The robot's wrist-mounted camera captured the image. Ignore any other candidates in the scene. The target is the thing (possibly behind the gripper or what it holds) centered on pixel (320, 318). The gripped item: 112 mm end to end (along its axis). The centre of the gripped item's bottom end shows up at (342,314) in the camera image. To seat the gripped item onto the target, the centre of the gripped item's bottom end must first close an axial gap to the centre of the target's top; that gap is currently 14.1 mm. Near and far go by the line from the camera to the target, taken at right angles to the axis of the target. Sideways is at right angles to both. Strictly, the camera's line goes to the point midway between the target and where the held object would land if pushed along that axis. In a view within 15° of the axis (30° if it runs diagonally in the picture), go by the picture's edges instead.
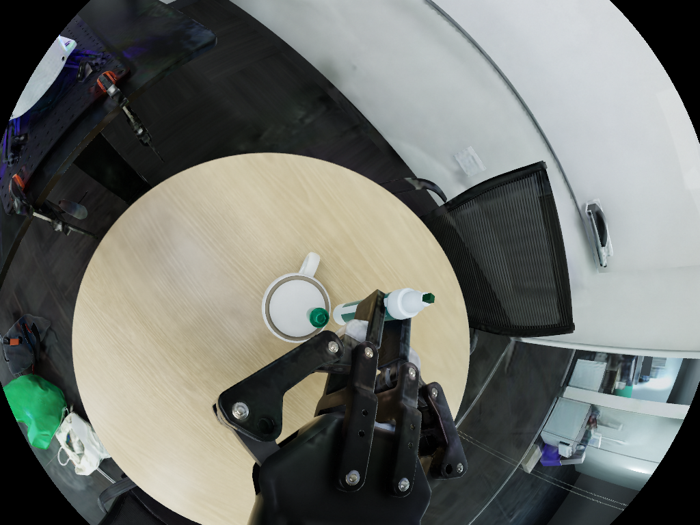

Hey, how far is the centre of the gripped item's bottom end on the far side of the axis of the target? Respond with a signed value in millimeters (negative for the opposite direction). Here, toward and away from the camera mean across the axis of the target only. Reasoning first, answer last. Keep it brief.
Leading end at (342,314), target at (320,318)
Gap along the axis ≈ 14.1 mm
Pushed straight on, it lands at (337,312)
Its miss has a component of 12.9 px away from the camera
Scale that way ≈ 1.06 px/mm
Offset = 12.9 / 1.06 = 12.2 mm
Answer: 12.2

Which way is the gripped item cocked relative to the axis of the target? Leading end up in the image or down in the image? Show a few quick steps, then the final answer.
Leading end at (342,314)
50 mm back along its center line: (371,309)
If it were straight, that would be at (367,323)
The difference has a component of 13.6 px up in the image
At about 1.47 px/mm, that's 13.6 / 1.47 = 9.3 mm
Its tail end leans asin(9.3 / 50) = 11° that way, so its leading end points down in the image
Answer: down
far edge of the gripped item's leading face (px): (351,318)
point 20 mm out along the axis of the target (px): (327,321)
